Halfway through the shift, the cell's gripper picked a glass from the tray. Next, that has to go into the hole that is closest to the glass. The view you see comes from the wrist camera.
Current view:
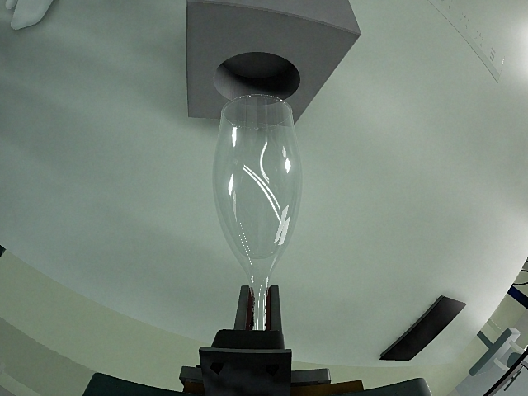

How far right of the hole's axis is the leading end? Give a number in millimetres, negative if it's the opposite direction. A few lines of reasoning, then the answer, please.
Leading end at (256, 112), hole at (256, 82)
Gap along the axis ≈ 17.8 mm
Pushed straight in, it lands at (256, 92)
Its miss has a component of 0.2 px right
Scale that way ≈ 1.41 px/mm
Offset = 0.2 / 1.41 = 0.1 mm
=> 0.1
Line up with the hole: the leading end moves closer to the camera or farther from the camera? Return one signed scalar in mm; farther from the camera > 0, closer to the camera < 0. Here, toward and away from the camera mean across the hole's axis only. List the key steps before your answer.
Leading end at (256, 112), hole at (256, 82)
Gap along the axis ≈ 17.8 mm
Pushed straight in, it lands at (256, 92)
Its miss has a component of 10.7 px farther from the camera
Scale that way ≈ 0.84 px/mm
Offset = 10.7 / 0.84 = 12.7 mm
=> -12.7
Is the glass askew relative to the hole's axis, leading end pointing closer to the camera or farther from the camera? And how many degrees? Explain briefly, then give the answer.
If it were straight, the glass would be seen about 58° from end-on
It's seen about 60° from end-on
Its tail end leans 60 - 58 = 2° farther from the camera, so its leading end points closer to the camera
=> Closer, 2 degrees
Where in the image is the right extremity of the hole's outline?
(299, 83)
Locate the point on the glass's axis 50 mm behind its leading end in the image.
(257, 182)
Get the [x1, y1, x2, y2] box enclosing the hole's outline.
[213, 51, 299, 105]
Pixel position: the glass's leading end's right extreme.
(291, 113)
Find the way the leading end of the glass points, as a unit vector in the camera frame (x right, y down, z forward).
[-0.01, -0.98, 0.18]
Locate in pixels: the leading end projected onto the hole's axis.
(256, 102)
